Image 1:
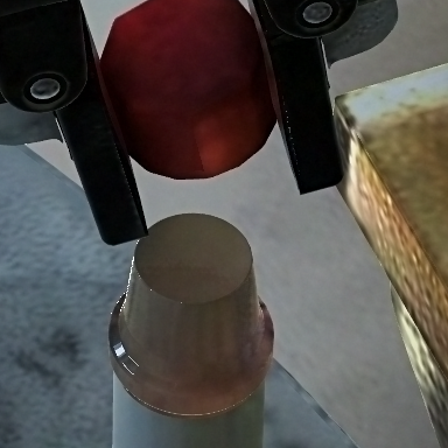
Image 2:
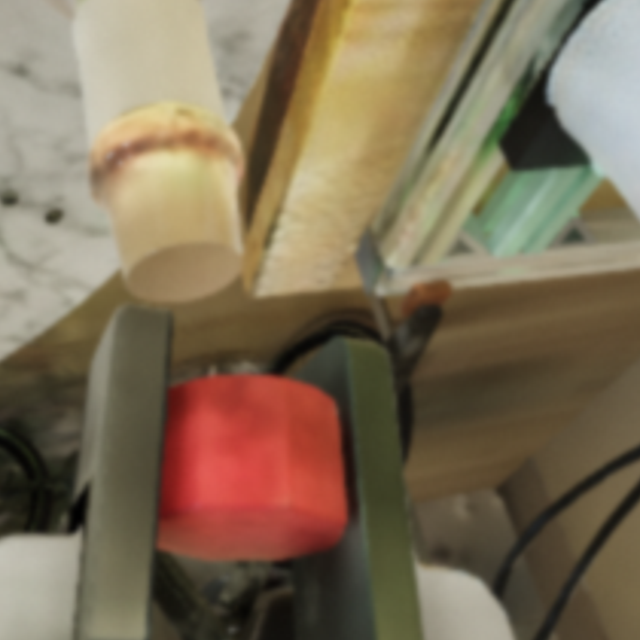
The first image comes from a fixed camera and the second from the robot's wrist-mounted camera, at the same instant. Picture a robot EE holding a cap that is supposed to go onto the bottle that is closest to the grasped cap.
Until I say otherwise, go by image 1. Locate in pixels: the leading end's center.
[197, 113]

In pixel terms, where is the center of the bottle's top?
[193, 257]

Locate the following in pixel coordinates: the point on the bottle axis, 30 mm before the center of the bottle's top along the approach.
[198, 124]

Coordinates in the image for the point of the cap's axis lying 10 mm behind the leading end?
[186, 70]

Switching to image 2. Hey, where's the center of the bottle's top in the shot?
[184, 274]

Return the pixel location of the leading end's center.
[241, 414]

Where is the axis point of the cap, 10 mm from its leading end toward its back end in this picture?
[242, 496]

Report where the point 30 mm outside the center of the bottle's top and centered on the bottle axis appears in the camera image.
[222, 476]

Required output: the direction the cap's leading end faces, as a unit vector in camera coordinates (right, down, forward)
[0.01, -0.77, 0.63]

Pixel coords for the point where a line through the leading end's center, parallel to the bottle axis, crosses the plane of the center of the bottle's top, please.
[206, 249]

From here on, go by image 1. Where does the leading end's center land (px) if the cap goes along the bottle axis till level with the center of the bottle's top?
[193, 221]

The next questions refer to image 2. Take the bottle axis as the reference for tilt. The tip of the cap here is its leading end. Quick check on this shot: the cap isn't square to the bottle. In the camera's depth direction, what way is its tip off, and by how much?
Away from the camera, 3°

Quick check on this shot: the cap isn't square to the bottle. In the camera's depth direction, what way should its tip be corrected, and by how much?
Toward the camera, 3°

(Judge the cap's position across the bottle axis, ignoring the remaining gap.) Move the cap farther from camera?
Yes

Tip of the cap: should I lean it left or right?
Left.

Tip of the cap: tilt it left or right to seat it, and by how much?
Left by 11°
